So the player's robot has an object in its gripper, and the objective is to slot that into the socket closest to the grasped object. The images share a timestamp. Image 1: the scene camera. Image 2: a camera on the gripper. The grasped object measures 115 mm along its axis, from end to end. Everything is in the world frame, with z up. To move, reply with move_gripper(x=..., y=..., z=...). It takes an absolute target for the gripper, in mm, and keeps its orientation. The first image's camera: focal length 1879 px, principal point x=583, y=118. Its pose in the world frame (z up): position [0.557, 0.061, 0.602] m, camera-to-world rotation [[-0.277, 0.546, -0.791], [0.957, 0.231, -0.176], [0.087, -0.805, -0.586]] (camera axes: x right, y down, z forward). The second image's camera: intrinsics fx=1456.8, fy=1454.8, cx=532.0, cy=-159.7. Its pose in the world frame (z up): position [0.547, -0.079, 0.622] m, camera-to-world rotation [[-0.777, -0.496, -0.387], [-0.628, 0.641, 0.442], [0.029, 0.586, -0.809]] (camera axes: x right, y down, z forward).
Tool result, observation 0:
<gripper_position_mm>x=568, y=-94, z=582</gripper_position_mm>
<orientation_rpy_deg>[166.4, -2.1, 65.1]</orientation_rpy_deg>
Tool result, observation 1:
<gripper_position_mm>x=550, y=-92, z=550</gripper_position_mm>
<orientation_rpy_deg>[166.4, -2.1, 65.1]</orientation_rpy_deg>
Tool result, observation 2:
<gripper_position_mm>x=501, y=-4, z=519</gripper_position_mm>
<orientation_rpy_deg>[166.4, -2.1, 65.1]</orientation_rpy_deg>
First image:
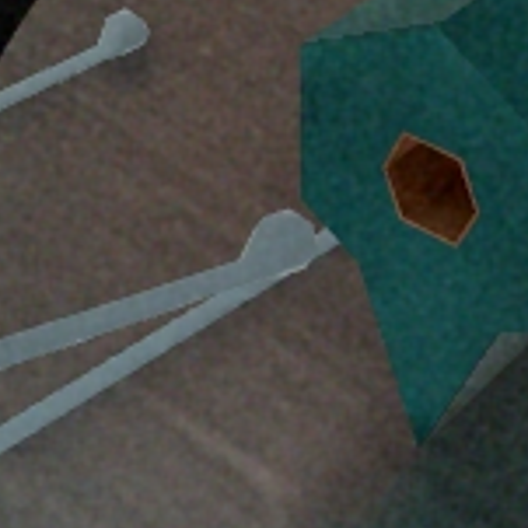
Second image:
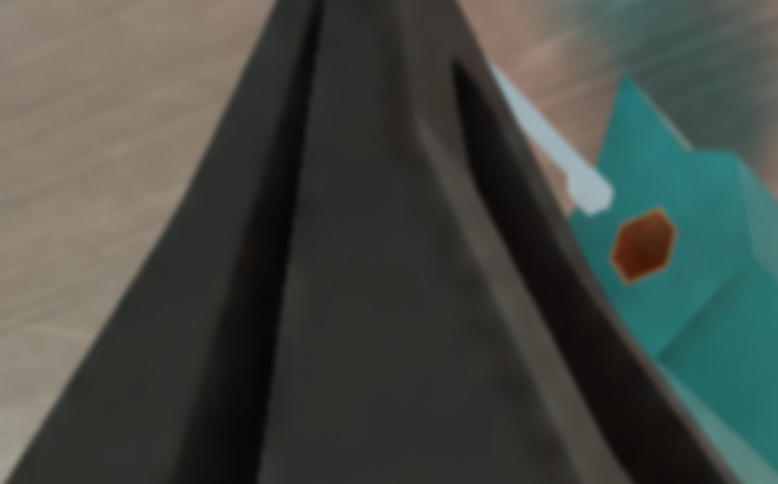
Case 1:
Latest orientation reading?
[166.4, -2.1, 65.1]
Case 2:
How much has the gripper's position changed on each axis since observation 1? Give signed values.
x=-49, y=88, z=-31
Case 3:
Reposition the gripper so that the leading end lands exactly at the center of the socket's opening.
move_gripper(x=489, y=2, z=516)
